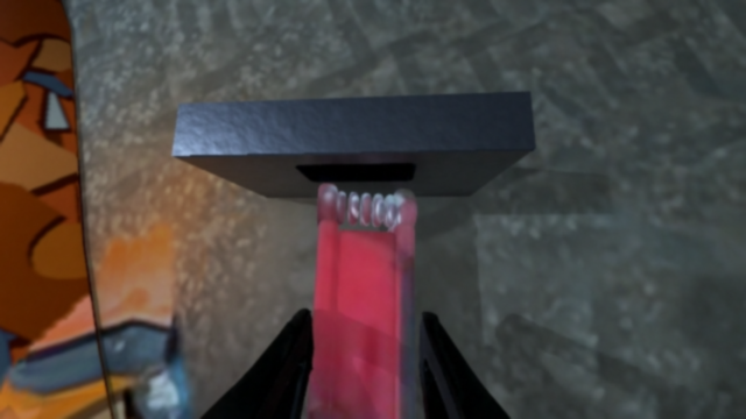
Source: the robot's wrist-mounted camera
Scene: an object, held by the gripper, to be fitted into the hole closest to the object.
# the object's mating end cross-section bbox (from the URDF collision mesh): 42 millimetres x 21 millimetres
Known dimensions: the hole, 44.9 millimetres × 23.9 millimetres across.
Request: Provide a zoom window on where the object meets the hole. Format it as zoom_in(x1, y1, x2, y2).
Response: zoom_in(250, 79, 590, 419)
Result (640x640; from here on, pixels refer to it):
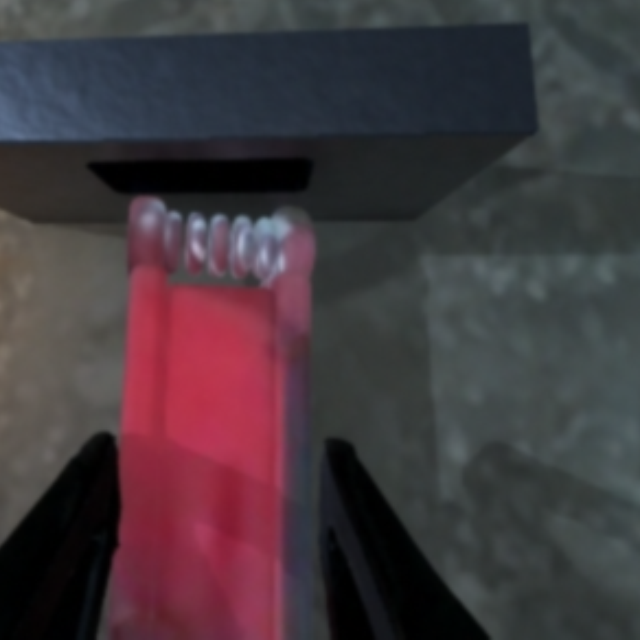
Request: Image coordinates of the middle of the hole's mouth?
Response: (204, 178)
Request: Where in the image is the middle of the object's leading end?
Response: (220, 203)
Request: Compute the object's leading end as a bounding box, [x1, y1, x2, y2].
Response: [133, 191, 304, 213]
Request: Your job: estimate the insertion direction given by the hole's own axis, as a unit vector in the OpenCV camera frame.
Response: [0.01, -0.99, 0.16]
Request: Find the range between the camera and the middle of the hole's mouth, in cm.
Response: 10.7 cm
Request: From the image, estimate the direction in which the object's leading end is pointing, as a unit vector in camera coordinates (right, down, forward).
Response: [0.02, -0.98, 0.19]
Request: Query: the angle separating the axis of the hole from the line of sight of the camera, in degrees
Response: 73°
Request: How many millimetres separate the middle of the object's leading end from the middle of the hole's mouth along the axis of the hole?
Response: 2 mm
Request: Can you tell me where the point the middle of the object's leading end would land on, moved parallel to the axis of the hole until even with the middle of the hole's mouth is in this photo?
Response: (220, 196)
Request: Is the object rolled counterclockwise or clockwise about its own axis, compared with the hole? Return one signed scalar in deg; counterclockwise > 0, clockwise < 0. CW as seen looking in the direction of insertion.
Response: -15
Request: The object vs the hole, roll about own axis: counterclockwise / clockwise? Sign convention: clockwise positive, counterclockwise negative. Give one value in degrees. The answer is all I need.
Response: 15
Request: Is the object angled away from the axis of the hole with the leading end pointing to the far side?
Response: Yes
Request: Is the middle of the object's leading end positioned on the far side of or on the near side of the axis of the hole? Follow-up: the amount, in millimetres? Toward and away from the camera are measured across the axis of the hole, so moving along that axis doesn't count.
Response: Far side, 14 mm
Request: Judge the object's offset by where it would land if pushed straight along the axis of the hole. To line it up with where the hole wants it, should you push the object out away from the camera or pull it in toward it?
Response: Pull in
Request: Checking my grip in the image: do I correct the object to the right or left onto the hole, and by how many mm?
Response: Left, 4 mm
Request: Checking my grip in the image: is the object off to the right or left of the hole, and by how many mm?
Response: Right, 4 mm
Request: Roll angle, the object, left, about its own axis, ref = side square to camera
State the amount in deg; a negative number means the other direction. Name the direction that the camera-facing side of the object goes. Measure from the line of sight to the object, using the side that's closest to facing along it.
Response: -9
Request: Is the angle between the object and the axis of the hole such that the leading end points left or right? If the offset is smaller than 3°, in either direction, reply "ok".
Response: ok
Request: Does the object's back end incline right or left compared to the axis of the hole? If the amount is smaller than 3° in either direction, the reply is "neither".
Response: neither
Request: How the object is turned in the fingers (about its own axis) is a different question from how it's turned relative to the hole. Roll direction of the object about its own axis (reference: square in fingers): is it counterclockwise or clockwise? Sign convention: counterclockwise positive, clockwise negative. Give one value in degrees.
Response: -11
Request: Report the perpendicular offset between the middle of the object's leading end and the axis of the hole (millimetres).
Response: 15 mm
